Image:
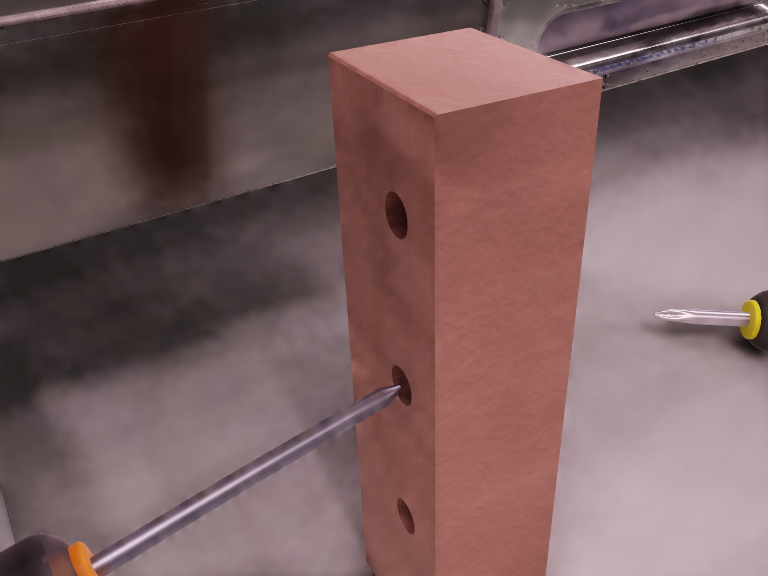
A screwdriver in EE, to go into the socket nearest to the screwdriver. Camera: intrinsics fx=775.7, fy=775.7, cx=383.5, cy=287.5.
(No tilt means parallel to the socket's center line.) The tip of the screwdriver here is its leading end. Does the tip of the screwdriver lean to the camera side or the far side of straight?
It leans to the camera side, by 5°.
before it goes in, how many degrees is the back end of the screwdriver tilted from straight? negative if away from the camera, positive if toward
-5°
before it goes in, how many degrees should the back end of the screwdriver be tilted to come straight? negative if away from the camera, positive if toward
+5°
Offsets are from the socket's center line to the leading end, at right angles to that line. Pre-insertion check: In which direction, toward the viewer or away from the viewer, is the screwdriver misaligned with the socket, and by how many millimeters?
Toward the viewer, 4.7 mm
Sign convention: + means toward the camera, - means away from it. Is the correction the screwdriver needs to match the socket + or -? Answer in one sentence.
The correction is -.
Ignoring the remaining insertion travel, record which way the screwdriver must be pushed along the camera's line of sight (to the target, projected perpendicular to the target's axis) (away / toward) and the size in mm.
Away, 4.7 mm
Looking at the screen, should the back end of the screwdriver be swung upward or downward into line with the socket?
upward
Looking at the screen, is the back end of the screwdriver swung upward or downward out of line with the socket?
downward
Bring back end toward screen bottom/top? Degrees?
Toward screen top, 10°
